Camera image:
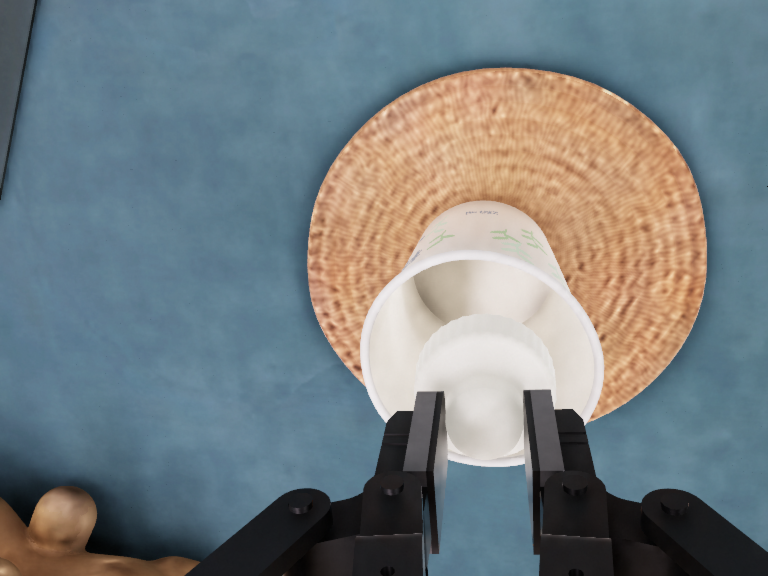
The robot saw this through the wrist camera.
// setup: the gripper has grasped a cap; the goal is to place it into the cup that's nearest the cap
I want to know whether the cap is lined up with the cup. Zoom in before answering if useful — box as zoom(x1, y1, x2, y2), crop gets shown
zoom(270, 130, 700, 560)
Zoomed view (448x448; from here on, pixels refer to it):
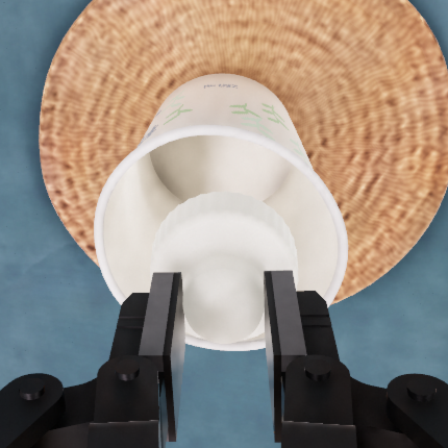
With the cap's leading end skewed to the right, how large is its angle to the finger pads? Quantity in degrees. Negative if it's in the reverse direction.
0
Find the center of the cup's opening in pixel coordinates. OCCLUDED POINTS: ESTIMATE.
(220, 246)
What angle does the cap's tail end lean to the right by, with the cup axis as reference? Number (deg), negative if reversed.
1
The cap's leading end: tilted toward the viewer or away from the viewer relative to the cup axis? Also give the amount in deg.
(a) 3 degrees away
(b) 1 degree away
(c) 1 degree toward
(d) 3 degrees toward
a
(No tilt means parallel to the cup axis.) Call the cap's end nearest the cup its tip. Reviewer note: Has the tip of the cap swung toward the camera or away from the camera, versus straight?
The tip has swung 3° away from the camera.
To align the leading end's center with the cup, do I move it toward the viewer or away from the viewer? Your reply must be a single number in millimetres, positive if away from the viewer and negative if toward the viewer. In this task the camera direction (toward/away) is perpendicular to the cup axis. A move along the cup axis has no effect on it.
4.5
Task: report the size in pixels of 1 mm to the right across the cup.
3.5
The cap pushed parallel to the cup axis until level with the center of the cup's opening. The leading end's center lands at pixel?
(224, 232)
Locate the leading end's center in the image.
(223, 257)
